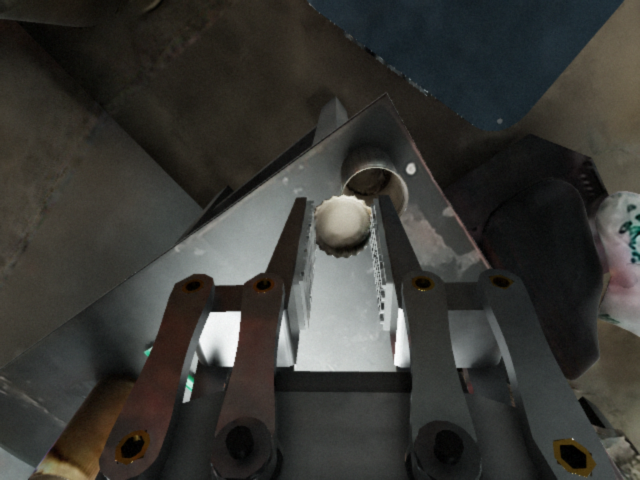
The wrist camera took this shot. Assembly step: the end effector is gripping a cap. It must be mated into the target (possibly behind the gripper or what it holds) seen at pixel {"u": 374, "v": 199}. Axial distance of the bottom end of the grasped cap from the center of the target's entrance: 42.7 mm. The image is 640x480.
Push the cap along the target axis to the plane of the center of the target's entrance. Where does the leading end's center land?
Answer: (341,190)
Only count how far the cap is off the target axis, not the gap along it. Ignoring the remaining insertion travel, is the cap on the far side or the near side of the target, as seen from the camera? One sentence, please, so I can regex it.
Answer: It is on the near side.
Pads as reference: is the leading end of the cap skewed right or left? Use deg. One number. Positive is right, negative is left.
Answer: 0
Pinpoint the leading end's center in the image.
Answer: (343,222)
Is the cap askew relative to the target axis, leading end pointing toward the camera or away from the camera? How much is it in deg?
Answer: away, 4°
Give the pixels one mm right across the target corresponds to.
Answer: 1.8
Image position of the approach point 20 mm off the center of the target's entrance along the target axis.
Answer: (377,213)
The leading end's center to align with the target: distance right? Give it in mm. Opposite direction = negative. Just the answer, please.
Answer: 16.7
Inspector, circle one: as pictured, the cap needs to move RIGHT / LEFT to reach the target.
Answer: Right
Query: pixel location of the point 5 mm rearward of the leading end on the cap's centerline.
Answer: (343,226)
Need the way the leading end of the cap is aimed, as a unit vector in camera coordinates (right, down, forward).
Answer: [0.06, -0.40, 0.92]
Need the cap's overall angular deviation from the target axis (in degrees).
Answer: 4°
